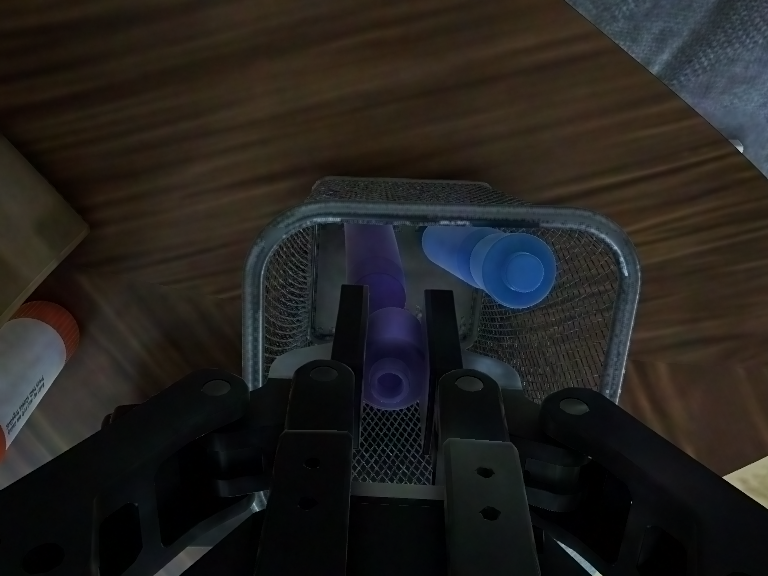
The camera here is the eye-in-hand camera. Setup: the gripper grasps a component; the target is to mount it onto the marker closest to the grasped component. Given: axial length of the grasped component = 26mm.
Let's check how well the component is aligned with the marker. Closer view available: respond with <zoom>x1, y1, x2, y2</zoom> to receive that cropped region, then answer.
<zoom>250, 230, 440, 420</zoom>
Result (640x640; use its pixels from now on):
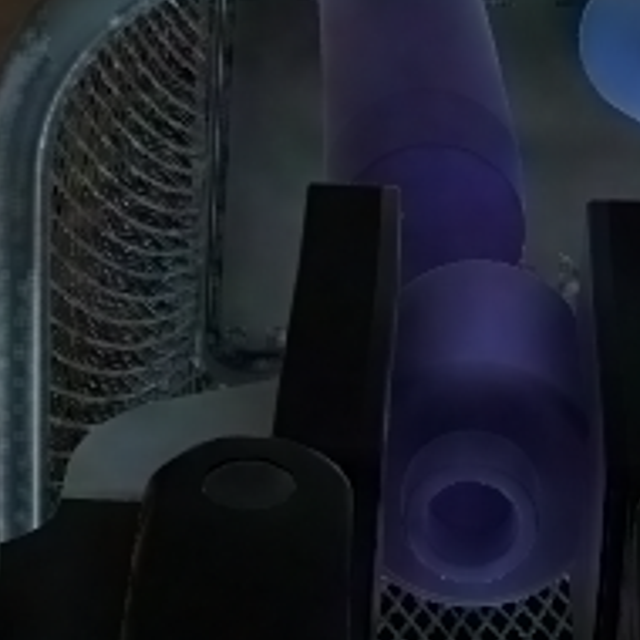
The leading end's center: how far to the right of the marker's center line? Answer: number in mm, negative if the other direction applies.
1.9
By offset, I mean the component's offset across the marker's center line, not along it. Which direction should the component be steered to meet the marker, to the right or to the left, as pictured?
It should be steered to the left.
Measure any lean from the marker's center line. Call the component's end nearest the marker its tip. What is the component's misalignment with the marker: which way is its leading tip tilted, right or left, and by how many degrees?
Right, 6 degrees
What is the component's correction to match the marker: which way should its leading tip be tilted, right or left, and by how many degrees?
Left, 6 degrees
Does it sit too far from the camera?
Yes.
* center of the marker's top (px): (430, 235)
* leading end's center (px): (479, 355)
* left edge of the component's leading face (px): (372, 371)
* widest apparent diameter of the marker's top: 195 px
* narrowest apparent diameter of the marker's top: 180 px
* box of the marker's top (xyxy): [331, 143, 526, 325]
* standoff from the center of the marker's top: 20.4 mm
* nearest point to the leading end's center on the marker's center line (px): (449, 336)
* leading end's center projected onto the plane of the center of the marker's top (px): (457, 253)
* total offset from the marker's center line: 2.7 mm
